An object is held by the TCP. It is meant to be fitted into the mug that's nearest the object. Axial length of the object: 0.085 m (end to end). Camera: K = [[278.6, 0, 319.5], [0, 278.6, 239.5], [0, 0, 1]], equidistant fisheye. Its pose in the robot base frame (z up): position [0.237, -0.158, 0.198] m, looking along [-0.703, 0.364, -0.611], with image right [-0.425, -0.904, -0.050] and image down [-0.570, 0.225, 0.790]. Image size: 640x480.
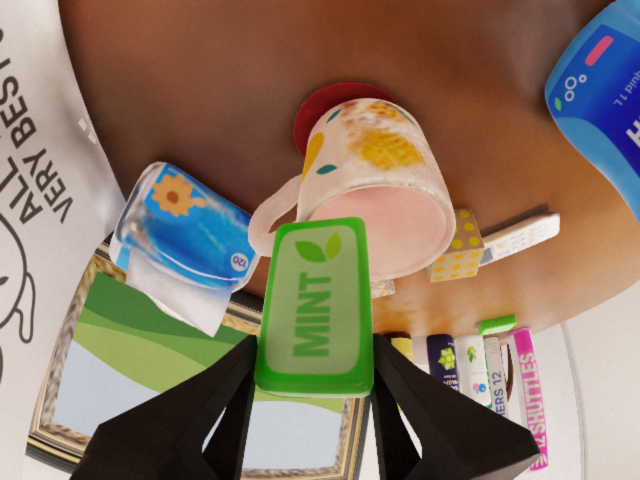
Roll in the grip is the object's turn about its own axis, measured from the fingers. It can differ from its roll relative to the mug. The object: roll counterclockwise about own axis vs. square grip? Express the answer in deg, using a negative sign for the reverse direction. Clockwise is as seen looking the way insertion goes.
+14

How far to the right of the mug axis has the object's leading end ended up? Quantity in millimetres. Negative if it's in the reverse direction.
-30.0

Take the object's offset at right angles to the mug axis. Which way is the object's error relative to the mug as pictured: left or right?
Left

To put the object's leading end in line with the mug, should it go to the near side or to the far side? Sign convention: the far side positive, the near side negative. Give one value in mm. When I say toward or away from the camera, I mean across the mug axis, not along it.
+12.4

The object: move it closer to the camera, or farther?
Farther

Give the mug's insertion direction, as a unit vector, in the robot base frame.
[0.00, 0.00, -1.00]

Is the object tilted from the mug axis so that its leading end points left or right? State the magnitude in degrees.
0 deg

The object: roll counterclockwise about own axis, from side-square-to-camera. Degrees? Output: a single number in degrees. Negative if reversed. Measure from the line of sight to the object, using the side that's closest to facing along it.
+13

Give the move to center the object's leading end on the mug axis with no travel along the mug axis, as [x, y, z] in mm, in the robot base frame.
[-21.6, -24.2, 0.0]

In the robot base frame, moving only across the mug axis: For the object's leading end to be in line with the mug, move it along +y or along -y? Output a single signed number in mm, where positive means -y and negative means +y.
+24.2

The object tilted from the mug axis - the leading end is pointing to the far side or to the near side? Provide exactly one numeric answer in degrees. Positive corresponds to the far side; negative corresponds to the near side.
0
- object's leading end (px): (323, 231)
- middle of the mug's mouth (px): (377, 242)
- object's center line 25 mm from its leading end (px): (321, 270)
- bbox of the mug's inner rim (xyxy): [304, 187, 448, 278]
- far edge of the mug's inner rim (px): (373, 279)
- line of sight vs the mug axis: 53 deg
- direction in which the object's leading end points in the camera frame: [0.04, -0.80, 0.60]
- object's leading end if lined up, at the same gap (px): (377, 243)
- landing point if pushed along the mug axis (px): (323, 229)
